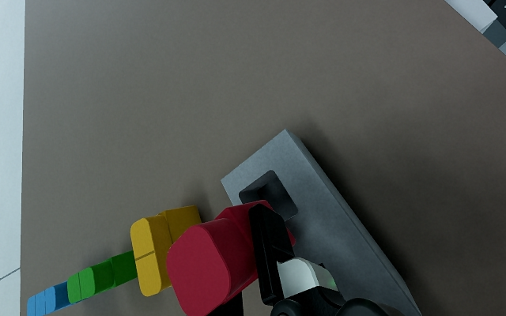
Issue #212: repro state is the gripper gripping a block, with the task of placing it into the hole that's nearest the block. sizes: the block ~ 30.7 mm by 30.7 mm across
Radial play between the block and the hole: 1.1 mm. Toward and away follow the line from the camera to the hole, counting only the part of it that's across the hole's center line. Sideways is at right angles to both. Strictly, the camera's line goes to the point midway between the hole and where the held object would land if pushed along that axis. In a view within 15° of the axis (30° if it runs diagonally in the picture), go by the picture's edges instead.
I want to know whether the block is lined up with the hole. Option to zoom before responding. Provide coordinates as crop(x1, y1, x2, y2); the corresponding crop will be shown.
crop(150, 86, 380, 316)
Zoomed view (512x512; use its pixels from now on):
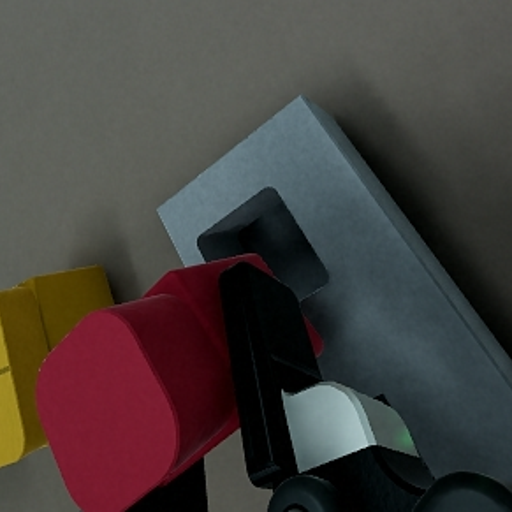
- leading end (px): (250, 329)
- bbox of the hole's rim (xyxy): [193, 182, 333, 335]
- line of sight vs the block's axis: 29 degrees
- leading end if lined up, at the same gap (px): (242, 262)
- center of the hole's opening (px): (257, 258)

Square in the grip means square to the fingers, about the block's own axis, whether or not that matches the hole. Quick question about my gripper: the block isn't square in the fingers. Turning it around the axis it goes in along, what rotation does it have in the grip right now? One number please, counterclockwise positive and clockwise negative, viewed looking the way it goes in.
9°

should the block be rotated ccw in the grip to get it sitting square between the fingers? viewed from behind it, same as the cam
no

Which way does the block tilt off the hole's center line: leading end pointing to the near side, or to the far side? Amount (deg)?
0 degrees
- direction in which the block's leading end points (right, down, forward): [0.47, 0.12, 0.87]

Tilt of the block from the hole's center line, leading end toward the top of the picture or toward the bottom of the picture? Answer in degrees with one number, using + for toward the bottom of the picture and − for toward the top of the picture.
1
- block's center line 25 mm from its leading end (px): (201, 356)
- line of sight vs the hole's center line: 25 degrees

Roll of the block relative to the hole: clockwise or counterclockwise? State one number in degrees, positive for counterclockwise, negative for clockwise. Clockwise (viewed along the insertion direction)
8
